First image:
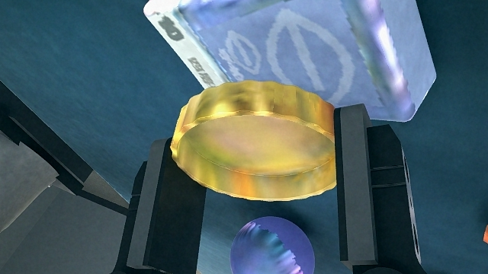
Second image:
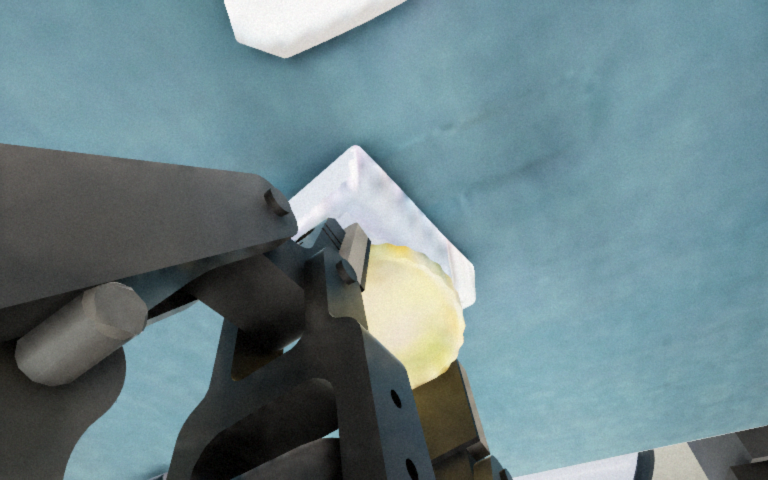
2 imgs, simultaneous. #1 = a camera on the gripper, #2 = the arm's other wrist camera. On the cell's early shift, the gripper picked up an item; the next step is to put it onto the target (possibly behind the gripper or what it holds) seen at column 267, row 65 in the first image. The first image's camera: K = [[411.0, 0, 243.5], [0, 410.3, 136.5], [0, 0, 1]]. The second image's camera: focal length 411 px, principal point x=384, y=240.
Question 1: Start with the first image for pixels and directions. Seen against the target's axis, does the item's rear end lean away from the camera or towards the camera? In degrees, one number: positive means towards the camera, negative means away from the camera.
8

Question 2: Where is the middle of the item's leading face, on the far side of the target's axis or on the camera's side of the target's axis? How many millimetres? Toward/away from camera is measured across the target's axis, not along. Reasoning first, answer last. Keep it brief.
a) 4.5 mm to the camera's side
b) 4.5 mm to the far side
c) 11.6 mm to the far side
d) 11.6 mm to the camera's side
The first image: leading end at x=261, y=133, target at x=267, y=65
The second image: leading end at x=385, y=311, target at x=369, y=286
Let g be the gap along the axis, d the offset away from the first image's camera, and s the offset to the right in the first image
s ≈ 8.4 mm
In the first image it looks 17.3 mm out along the axis: 0.8 g + 0.59 d - 0.03 s = 17.3
In the second image it looks 5.1 mm across the axis (right is positive): 1.0 d + 0.07 s = 5.1
Solving: g = 18.6 mm, d = 4.5 mm
=> b

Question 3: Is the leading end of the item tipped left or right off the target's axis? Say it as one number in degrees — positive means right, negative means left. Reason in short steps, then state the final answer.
Leading end at x=261, y=133
10 mm back along its center line: x=258, y=164
If it were straight, that would be at x=246, y=162
The difference has a component of 11.6 px right
At about 3.69 px/mm, that's 11.6 / 3.69 = 3.1 mm
Its rear end leans asin(3.1 / 10) = 18° that way, so its leading end points left
=> -18

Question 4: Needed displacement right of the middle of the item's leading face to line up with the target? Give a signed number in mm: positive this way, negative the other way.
-8.4

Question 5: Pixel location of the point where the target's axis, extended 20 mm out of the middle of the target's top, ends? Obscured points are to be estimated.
x=236, y=117

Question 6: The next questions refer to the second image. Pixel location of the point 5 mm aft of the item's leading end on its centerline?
x=384, y=320

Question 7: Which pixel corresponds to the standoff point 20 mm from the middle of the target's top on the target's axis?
x=369, y=331

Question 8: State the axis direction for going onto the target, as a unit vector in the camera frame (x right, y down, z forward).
[-0.03, -0.65, 0.76]

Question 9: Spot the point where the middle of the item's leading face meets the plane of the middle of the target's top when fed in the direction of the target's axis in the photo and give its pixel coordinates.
x=383, y=270

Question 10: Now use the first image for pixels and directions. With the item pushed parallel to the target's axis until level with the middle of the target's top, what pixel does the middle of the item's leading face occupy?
x=287, y=86

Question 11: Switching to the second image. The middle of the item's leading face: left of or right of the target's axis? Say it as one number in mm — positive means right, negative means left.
5.2

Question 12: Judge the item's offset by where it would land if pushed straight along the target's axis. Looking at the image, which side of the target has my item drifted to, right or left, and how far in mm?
Right, 5.2 mm
